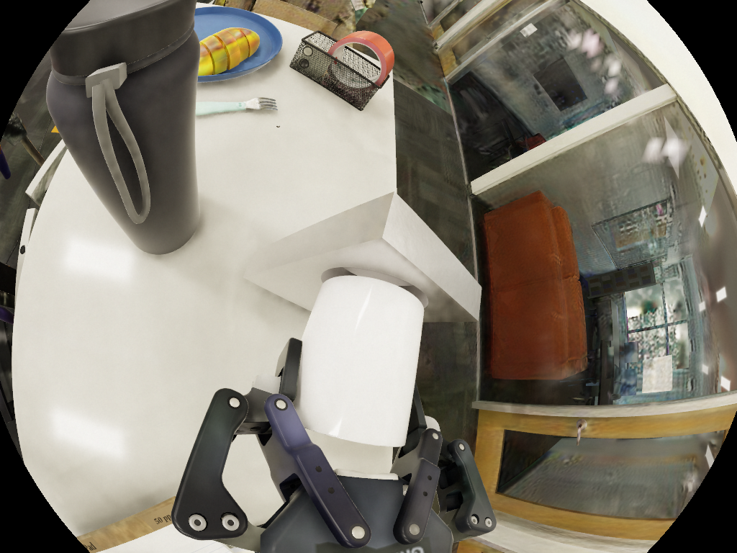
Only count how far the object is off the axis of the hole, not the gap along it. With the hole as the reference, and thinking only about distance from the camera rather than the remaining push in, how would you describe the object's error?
Closer to the camera than the target
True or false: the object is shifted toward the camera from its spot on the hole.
True
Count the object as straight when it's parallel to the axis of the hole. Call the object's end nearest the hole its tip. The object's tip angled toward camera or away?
away
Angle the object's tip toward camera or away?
toward
